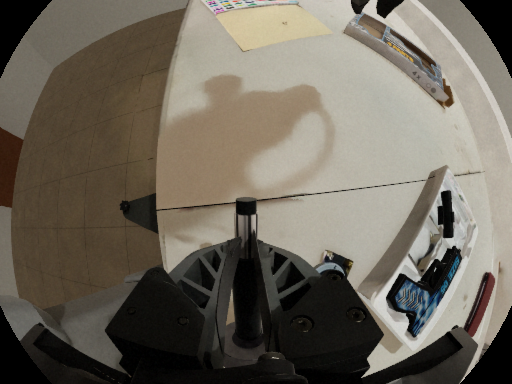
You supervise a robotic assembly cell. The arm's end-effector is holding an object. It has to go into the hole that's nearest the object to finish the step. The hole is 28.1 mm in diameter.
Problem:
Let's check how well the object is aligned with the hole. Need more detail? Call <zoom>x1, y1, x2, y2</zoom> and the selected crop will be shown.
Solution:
<zoom>170, 244, 310, 384</zoom>
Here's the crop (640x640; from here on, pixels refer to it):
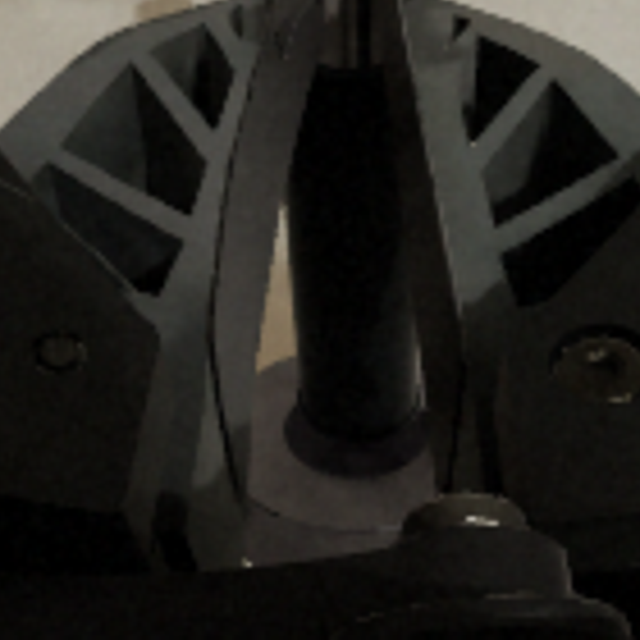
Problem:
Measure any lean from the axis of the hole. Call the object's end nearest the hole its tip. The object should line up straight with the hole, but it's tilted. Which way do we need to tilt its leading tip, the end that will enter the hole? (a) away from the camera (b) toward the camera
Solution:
b
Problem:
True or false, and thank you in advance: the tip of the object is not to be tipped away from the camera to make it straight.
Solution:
True
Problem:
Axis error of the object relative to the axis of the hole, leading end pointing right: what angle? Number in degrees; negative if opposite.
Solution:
-1
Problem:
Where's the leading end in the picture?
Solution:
[359, 398]
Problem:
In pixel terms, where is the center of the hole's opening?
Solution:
[356, 428]
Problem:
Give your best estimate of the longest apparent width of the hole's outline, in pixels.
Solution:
147 px
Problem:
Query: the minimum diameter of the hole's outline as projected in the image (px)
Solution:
96 px
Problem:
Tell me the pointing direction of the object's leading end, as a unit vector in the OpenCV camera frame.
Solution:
[0.00, 0.98, 0.18]
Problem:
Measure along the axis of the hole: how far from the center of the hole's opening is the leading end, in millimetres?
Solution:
8 mm
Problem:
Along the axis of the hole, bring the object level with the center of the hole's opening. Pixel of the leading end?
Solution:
[360, 425]
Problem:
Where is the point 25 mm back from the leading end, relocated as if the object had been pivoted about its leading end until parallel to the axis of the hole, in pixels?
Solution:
[354, 302]
